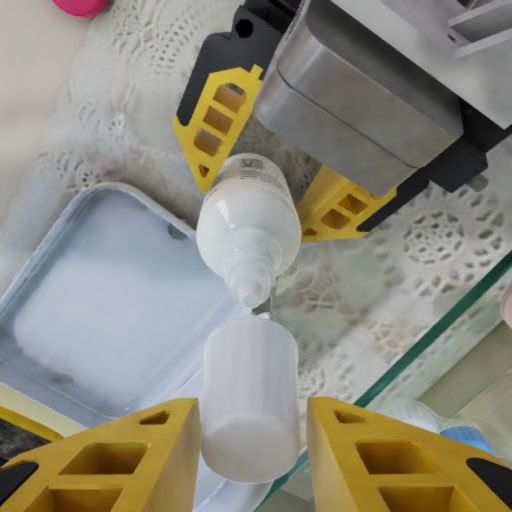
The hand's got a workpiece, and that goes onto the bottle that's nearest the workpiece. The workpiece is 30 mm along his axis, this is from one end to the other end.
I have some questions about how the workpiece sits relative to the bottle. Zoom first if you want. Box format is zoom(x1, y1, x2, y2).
zoom(160, 240, 360, 440)
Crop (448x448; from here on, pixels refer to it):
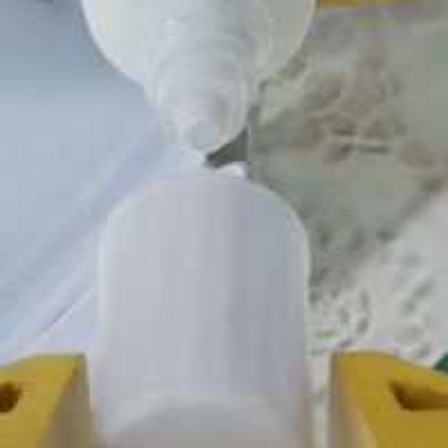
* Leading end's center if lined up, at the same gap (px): (204, 236)
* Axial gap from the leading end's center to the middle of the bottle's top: 22.1 mm
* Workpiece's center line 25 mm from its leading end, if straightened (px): (205, 429)
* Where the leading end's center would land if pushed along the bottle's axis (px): (203, 154)
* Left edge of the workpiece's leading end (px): (98, 257)

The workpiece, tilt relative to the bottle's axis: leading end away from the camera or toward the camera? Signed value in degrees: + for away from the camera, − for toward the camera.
0

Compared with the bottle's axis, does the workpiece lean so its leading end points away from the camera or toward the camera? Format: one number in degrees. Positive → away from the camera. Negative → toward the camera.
0

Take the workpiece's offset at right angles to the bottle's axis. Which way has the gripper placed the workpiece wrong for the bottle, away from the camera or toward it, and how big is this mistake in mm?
Away from the camera, 2.9 mm.

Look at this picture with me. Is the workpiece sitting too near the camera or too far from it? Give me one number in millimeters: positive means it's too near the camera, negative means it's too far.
-2.9 mm
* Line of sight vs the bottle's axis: 32°

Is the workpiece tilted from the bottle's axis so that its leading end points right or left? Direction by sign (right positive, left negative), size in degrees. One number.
0
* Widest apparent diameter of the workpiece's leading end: 210 px
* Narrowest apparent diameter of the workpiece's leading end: 167 px
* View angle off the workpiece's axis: 39°
